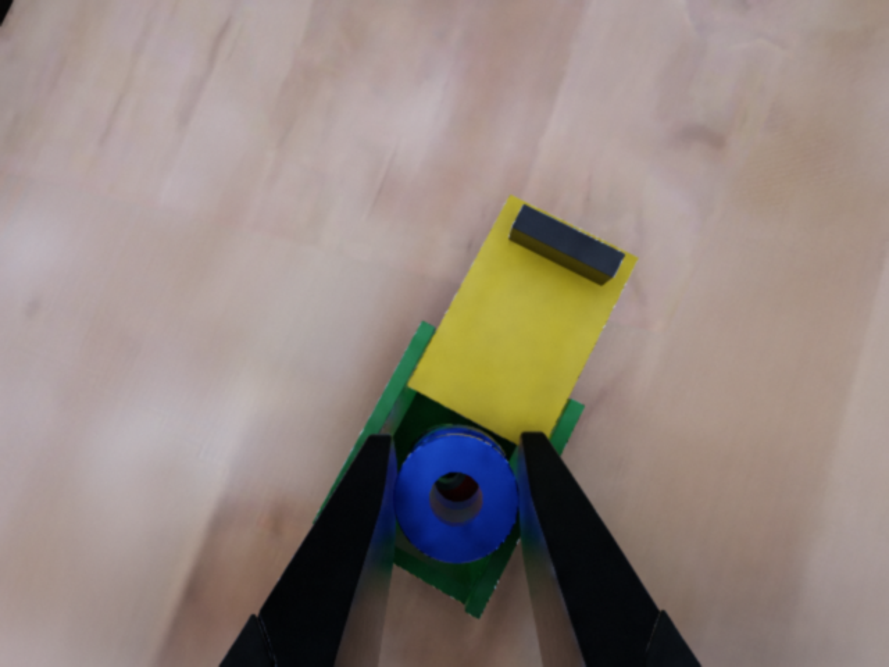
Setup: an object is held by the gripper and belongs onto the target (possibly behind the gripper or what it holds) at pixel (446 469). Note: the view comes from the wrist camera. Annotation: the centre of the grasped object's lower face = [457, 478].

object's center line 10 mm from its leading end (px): [456, 492]
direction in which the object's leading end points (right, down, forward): [0.04, 0.06, 1.00]
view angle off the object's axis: 13°
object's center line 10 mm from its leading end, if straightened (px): [457, 488]
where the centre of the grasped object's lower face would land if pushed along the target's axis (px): [457, 465]
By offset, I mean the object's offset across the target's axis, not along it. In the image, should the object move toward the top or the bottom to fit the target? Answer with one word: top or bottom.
bottom
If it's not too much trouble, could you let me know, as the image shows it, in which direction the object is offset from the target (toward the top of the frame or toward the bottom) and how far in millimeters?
Toward the top of the frame, 0.7 mm
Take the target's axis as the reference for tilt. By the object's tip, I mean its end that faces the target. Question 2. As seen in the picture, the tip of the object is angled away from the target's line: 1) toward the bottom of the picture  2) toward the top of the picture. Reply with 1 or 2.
2
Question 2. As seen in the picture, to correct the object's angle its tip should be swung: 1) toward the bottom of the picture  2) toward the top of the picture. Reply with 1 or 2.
1
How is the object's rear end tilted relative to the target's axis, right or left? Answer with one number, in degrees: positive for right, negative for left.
-1
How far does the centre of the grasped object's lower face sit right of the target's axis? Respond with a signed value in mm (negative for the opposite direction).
2.4
